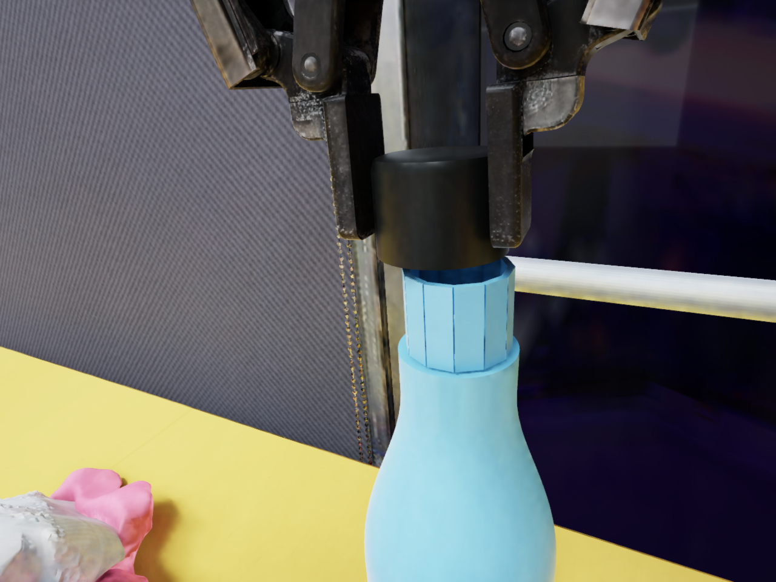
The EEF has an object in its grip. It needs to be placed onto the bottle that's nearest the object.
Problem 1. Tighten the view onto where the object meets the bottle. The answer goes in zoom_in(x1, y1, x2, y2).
zoom_in(290, 80, 570, 360)
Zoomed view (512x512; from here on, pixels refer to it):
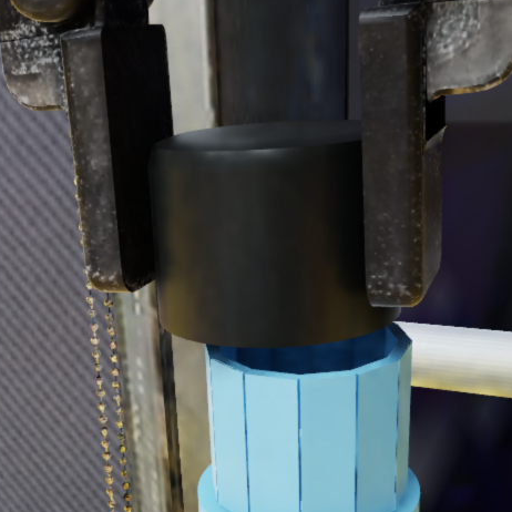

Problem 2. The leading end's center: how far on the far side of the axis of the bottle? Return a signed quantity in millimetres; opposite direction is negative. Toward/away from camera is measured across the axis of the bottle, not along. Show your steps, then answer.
Leading end at (278, 312), bottle at (306, 339)
Gap along the axis ≈ 3.6 mm
Pushed straight on, it lands at (278, 334)
Its miss has a component of 6.0 px farther from the camera
Scale that way ≈ 2.19 px/mm
Offset = 6.0 / 2.19 = 2.7 mm
So: +2.7

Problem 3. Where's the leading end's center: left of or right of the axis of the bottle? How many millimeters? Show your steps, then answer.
Leading end at (278, 312), bottle at (306, 339)
Gap along the axis ≈ 3.6 mm
Pushed straight on, it lands at (278, 334)
Its miss has a component of 27.2 px left
Scale that way ≈ 6.4 px/mm
Offset = 27.2 / 6.4 = 4.2 mm
So: 4.2 mm left

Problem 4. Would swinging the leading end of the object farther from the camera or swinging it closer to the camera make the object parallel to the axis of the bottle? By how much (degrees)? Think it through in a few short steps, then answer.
Leading end at (278, 312)
20 mm back along its center line: (273, 183)
If it were straight, that would be at (275, 185)
The difference has a component of 1.5 px farther from the camera
At about 1.28 px/mm, that's 1.5 / 1.28 = 1.2 mm
Its back end leans asin(1.2 / 20) = 3° that way, so its leading end points closer to the camera
So: 3° farther
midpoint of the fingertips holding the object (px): (267, 291)
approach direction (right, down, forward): [0.07, 0.92, 0.39]
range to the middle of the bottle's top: 14.3 cm
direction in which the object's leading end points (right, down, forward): [0.07, 0.94, 0.33]
